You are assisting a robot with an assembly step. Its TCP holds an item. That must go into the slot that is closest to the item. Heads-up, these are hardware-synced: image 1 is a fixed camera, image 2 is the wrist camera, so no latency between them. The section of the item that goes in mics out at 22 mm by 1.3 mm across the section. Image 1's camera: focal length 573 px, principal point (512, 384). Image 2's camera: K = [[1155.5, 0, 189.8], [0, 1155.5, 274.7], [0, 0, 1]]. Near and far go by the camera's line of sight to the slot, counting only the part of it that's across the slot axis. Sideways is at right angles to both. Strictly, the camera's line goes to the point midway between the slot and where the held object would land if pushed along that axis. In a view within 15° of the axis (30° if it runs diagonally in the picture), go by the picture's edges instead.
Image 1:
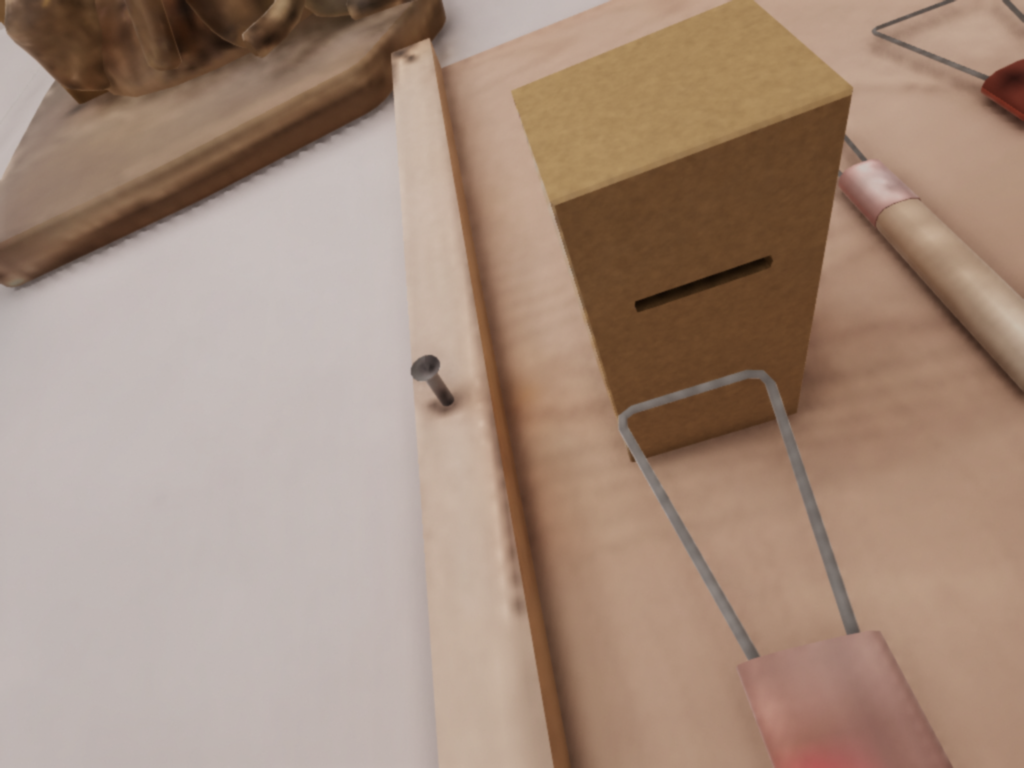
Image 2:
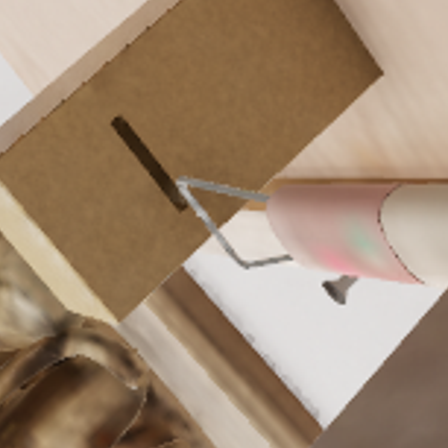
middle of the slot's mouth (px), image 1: (702, 284)
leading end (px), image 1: (687, 388)
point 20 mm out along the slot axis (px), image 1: (751, 374)
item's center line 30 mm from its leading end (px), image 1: (783, 602)
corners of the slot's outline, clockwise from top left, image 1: (633, 302), (773, 254), (772, 267), (635, 313)
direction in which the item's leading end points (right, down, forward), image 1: [-0.17, -0.78, 0.60]
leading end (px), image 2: (207, 223)
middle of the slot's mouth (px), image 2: (150, 164)
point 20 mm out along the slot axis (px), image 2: (190, 162)
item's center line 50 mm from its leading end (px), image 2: (351, 231)
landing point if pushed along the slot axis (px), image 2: (162, 219)
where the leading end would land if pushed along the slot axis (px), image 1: (640, 283)
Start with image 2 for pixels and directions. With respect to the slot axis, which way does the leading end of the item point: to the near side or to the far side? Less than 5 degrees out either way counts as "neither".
neither
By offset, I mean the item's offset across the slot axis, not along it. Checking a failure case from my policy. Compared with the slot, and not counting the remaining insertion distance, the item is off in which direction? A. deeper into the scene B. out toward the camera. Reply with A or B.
A
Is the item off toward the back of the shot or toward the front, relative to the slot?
Toward the back
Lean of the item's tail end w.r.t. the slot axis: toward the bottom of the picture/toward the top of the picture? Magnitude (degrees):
0 degrees
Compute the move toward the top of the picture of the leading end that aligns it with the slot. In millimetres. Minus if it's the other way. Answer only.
11.1
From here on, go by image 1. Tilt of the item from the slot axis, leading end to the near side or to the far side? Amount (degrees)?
near side, 1 degree
